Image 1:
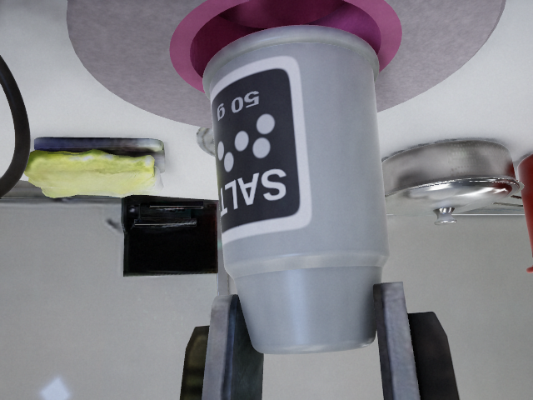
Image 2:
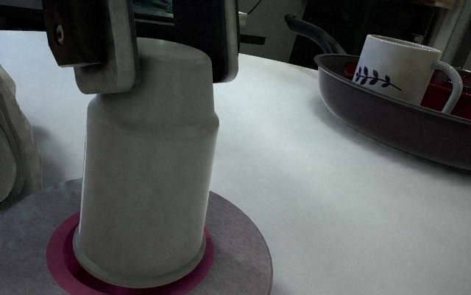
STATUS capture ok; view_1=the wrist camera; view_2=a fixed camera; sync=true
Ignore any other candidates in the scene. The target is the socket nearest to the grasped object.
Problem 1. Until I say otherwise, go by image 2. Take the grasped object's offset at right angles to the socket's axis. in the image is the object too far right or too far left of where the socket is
too far right

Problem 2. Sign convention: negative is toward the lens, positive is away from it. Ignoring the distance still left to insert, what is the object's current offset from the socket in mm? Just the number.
-2.6

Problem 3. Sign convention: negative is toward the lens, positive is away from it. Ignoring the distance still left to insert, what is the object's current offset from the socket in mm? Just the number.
-2.6
